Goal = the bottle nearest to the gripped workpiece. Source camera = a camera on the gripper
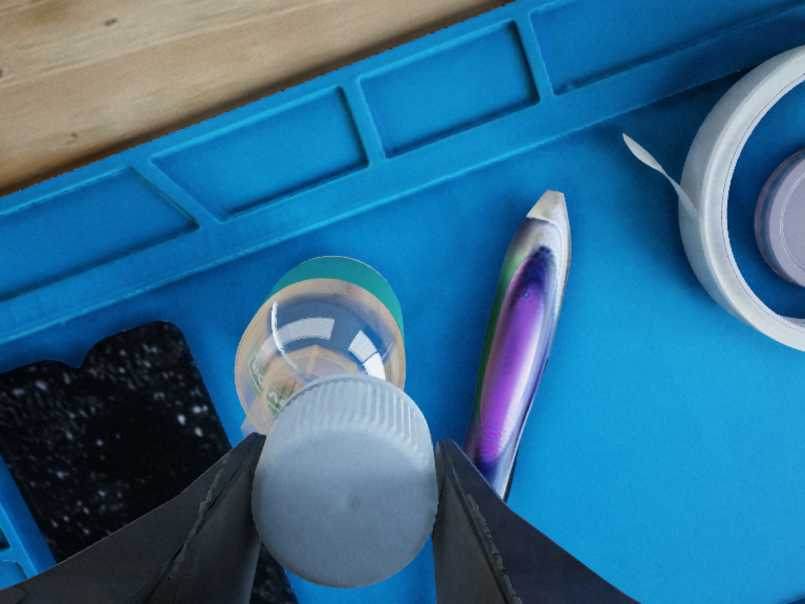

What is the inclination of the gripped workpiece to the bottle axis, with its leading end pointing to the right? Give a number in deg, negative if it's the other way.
0
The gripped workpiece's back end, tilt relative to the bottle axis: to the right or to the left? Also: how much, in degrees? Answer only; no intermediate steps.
0 degrees
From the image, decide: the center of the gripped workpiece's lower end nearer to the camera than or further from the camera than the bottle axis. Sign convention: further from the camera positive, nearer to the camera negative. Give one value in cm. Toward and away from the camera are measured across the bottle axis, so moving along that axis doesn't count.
-0.33
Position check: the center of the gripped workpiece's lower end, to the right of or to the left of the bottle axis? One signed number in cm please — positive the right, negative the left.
0.97
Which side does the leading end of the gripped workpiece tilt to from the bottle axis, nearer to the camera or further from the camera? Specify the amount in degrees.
0 degrees
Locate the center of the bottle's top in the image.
[304, 432]
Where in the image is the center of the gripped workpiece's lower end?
[350, 450]
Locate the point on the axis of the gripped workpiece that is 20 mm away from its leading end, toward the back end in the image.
[345, 499]
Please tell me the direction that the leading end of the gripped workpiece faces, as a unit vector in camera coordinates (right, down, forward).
[-0.02, -0.22, 0.98]
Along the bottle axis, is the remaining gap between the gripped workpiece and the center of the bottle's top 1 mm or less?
no
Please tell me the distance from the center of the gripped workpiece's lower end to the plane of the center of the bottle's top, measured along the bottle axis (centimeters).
1.29 cm
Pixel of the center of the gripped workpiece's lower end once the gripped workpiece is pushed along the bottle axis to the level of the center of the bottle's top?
[352, 425]
